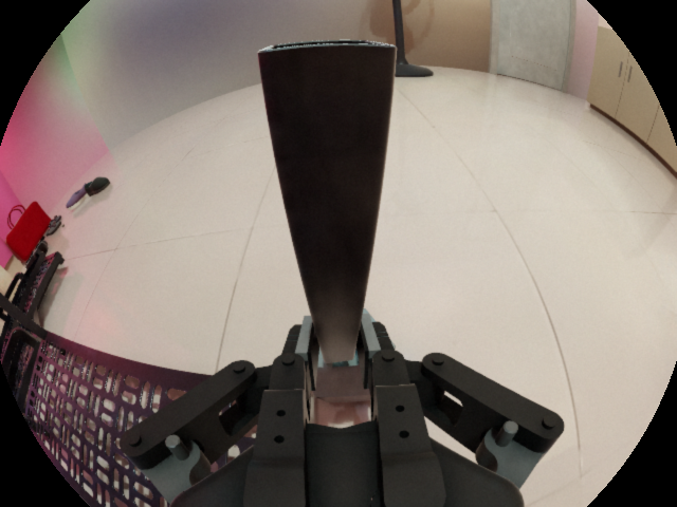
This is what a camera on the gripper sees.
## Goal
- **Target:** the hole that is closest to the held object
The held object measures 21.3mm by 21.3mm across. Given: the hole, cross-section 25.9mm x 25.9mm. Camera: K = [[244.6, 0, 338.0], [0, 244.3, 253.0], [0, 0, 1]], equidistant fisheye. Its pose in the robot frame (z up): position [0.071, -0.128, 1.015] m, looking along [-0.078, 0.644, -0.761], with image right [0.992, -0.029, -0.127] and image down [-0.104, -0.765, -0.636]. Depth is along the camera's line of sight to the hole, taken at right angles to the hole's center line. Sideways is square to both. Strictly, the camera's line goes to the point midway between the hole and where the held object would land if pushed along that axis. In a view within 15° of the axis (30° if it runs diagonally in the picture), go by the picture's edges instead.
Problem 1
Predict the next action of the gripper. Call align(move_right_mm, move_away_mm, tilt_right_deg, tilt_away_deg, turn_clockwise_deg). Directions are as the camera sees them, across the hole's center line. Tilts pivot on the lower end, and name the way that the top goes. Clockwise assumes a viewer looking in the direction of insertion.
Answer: align(2.5, 3.5, -6, 4, 6)

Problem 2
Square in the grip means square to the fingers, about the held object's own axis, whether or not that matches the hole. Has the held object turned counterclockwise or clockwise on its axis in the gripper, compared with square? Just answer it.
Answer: Counterclockwise

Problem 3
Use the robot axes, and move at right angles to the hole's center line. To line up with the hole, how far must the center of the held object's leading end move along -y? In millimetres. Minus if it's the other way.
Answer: -4.1

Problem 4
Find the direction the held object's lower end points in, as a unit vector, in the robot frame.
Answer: [-0.11, 0.03, -0.99]

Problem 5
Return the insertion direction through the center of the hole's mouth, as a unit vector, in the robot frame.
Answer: [0.00, 0.00, -1.00]

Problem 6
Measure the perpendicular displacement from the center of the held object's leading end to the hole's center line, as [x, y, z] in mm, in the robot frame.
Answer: [1.2, 4.1, 0.0]
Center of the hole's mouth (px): [342, 351]
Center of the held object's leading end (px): [337, 347]
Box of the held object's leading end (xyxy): [320, 332, 354, 363]
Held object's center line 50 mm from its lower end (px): [335, 321]
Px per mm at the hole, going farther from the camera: 1.2
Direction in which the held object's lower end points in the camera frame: [0.01, 0.62, 0.78]

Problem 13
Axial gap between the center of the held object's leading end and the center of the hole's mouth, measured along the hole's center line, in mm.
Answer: Hard to tell at this size: roughly 6 to 27 mm. A closer look would settle it.
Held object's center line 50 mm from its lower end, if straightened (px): [325, 319]
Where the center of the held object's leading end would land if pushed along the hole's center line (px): [341, 355]
